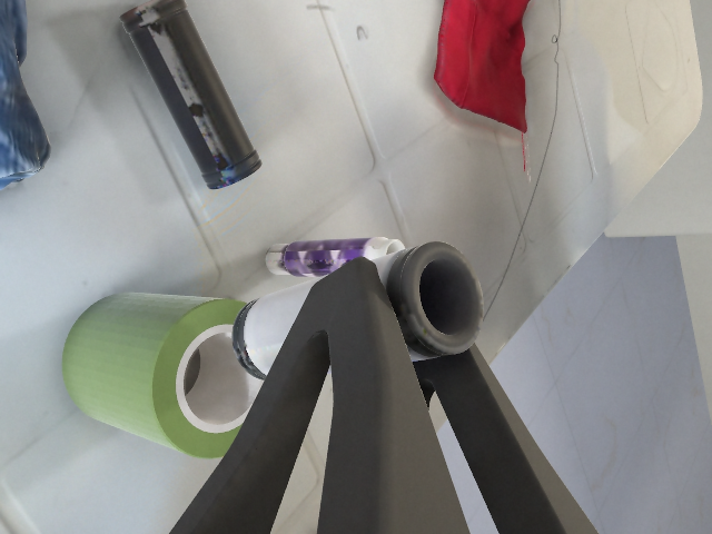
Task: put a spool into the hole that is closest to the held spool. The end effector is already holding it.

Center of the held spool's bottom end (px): (268, 339)
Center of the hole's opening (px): (224, 378)
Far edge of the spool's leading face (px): (302, 344)
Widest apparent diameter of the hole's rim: 94 px
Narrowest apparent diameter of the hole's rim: 75 px
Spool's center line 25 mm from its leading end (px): (333, 323)
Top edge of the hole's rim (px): (233, 332)
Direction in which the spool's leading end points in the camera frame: [-0.64, 0.21, 0.74]
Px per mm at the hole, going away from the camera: 3.3
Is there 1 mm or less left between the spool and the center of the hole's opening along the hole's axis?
No
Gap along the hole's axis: 14.0 mm
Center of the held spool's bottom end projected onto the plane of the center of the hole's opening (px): (233, 334)
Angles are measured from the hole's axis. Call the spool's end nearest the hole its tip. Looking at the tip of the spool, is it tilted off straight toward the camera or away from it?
Away
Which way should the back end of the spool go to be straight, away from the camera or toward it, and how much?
Away from the camera, 8 degrees.
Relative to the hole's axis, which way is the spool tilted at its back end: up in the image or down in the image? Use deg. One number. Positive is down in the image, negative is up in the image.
-11
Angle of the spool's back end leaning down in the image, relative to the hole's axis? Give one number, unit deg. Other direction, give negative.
-11
